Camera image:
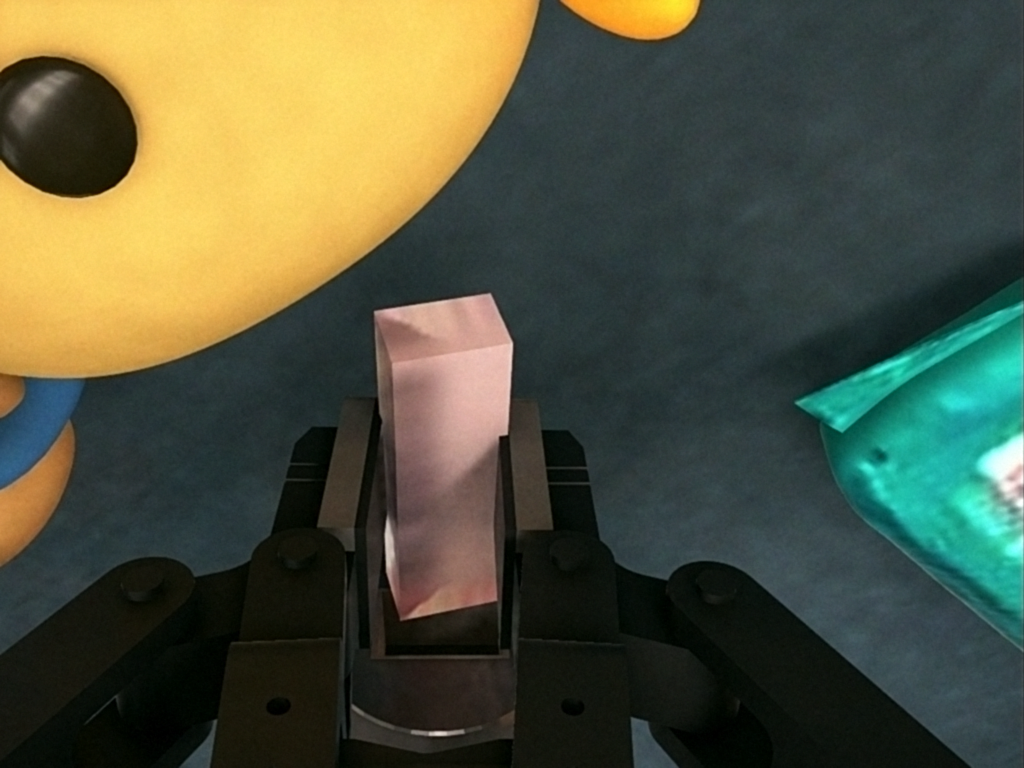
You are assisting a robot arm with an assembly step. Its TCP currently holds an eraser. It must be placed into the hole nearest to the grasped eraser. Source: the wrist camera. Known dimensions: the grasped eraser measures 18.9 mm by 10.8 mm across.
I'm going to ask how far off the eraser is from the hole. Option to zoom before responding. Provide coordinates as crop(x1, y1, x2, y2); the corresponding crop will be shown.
crop(240, 230, 680, 670)
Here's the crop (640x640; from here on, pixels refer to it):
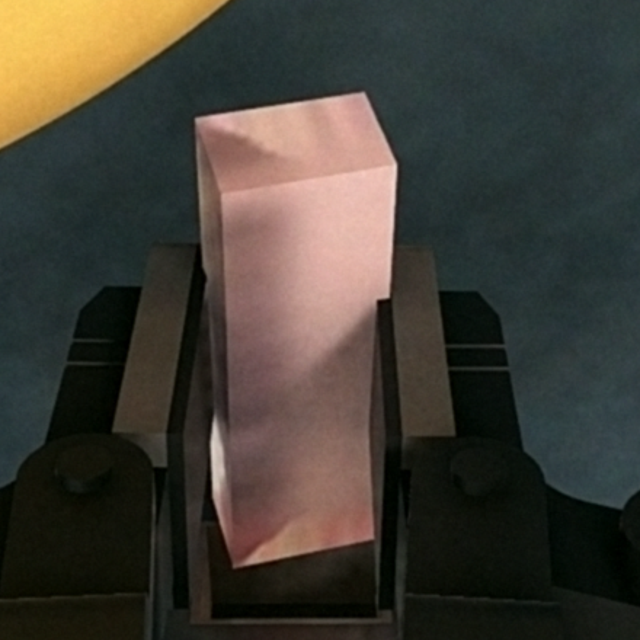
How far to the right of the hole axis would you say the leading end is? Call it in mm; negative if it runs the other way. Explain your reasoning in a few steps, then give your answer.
Leading end at (295, 520), hole at (292, 570)
Gap along the axis ≈ 2.7 mm
Pushed straight in, it lands at (295, 533)
Its miss has a component of 4.0 px to the right
Scale that way ≈ 7.88 px/mm
Offset = 4.0 / 7.88 = 0.5 mm
Answer: 0.5
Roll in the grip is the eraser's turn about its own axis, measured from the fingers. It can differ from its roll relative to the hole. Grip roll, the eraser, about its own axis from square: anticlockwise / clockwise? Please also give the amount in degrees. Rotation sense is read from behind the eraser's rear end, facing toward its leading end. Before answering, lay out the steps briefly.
Across its leading end, its midline runs from (222, 537) to (365, 503)
Square in the fingers, that would run from (220, 519) to (369, 521)
So it's rolled about 16° anticlockwise
Answer: Anticlockwise, 16°
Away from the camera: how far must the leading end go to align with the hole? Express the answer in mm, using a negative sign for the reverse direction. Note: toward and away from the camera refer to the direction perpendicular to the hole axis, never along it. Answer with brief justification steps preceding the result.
Leading end at (295, 520), hole at (292, 570)
Gap along the axis ≈ 2.7 mm
Pushed straight in, it lands at (295, 533)
Its miss has a component of 37.0 px further from the camera
Scale that way ≈ 6.3 px/mm
Offset = 37.0 / 6.3 = 5.9 mm
Answer: -5.9
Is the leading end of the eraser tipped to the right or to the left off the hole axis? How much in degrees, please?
Left, 1°
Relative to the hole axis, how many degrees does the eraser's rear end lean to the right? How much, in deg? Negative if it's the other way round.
1
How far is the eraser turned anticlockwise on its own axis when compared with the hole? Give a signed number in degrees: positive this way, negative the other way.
16
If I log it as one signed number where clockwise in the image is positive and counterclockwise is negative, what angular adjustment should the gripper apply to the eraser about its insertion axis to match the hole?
16°
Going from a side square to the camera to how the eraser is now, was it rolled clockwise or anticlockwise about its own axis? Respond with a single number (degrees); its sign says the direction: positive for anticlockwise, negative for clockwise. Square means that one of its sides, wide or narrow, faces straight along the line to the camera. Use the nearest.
16
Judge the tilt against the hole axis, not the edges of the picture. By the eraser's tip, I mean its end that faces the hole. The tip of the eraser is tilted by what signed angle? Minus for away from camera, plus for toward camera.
-6°
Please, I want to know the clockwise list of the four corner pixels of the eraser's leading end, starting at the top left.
(213, 502), (354, 470), (378, 538), (232, 573)
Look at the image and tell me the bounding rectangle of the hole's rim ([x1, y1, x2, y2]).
[198, 525, 382, 619]
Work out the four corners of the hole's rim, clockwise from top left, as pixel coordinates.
(206, 525), (380, 525), (382, 618), (198, 619)
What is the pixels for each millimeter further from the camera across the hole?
6.4
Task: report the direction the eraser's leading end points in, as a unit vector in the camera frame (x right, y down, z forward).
[-0.05, 0.69, 0.72]
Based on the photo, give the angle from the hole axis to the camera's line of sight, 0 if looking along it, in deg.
38°
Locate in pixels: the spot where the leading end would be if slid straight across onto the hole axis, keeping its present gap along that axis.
(291, 557)
